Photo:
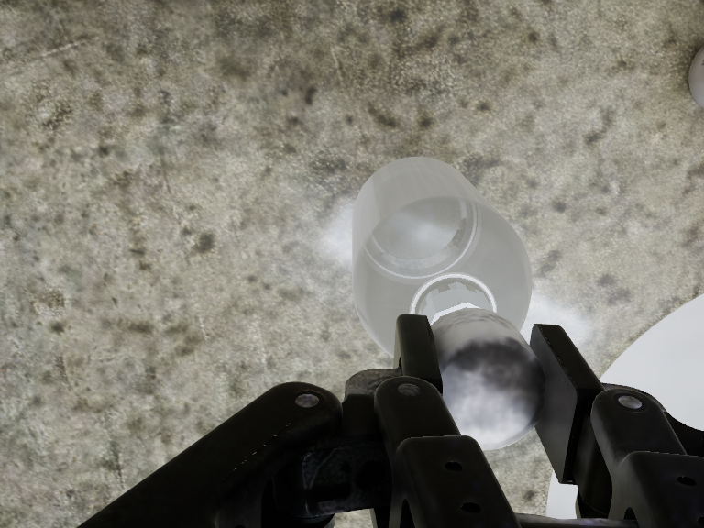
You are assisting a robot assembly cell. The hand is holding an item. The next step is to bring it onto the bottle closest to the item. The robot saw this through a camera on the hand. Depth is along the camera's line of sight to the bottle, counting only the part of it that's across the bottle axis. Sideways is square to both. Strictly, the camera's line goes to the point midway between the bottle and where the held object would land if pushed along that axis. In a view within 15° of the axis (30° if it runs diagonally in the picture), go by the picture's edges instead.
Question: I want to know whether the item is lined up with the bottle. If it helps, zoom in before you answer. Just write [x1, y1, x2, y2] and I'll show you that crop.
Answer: [360, 230, 580, 450]
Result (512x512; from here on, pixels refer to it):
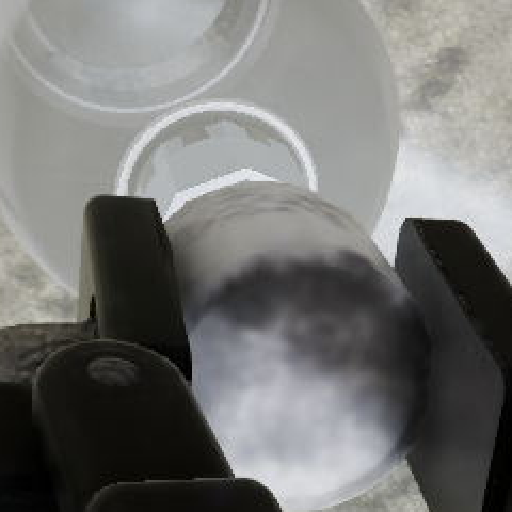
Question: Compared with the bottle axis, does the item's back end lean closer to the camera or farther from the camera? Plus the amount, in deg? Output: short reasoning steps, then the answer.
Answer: If it were straight, the item would be seen about 26° from end-on
It's seen about 23° from end-on
Its back end leans 26 - 23 = 3° closer to the camera, so its leading end points farther from the camera
Answer: 3° closer
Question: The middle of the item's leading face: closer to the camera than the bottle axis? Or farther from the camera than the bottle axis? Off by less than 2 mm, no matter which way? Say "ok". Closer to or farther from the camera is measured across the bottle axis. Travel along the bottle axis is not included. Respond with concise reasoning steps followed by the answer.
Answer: Leading end at (258, 305), bottle at (240, 257)
Gap along the axis ≈ 19.9 mm
Pushed straight on, it lands at (232, 238)
Its miss has a component of 21.0 px closer to the camera
Scale that way ≈ 7.59 px/mm
Offset = 21.0 / 7.59 = 2.8 mm
Answer: closer
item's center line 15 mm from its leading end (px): (281, 359)
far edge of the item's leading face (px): (302, 416)
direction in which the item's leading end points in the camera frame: [0.01, -0.22, 0.97]
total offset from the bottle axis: 2.8 mm
